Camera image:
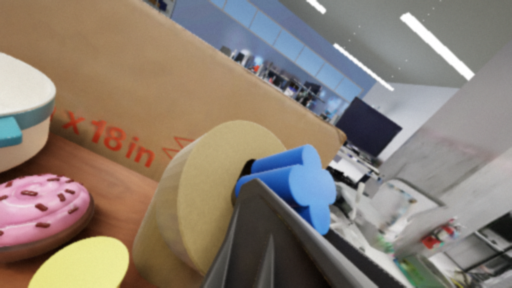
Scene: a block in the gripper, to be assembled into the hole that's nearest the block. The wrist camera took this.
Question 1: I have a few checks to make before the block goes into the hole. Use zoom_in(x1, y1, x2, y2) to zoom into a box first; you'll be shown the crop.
zoom_in(190, 110, 350, 270)
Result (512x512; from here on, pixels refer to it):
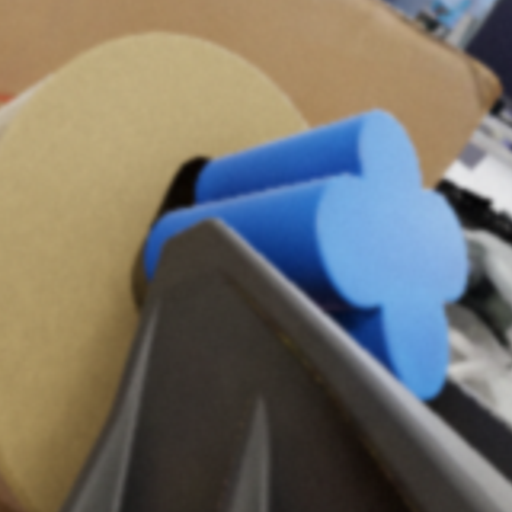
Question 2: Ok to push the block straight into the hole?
Not yet. Twist the block 15 degrees counterclockwise, as seen from its tail end. Then guide it straight in.
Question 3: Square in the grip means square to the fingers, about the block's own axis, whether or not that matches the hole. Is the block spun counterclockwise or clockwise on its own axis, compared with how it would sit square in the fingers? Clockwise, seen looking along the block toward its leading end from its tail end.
clockwise
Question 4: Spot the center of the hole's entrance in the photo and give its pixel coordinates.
(219, 261)
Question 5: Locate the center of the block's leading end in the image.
(230, 259)
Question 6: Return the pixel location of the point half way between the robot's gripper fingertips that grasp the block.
(265, 270)
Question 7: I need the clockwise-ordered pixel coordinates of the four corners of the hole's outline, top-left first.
(192, 138), (293, 232), (247, 392), (113, 302)
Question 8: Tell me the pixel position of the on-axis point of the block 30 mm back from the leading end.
(351, 247)
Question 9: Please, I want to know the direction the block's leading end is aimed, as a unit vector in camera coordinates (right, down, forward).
[-0.66, 0.28, 0.70]
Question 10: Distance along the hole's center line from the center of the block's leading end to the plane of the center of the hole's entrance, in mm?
3 mm
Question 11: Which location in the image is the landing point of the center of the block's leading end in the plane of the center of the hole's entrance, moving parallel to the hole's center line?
(220, 260)
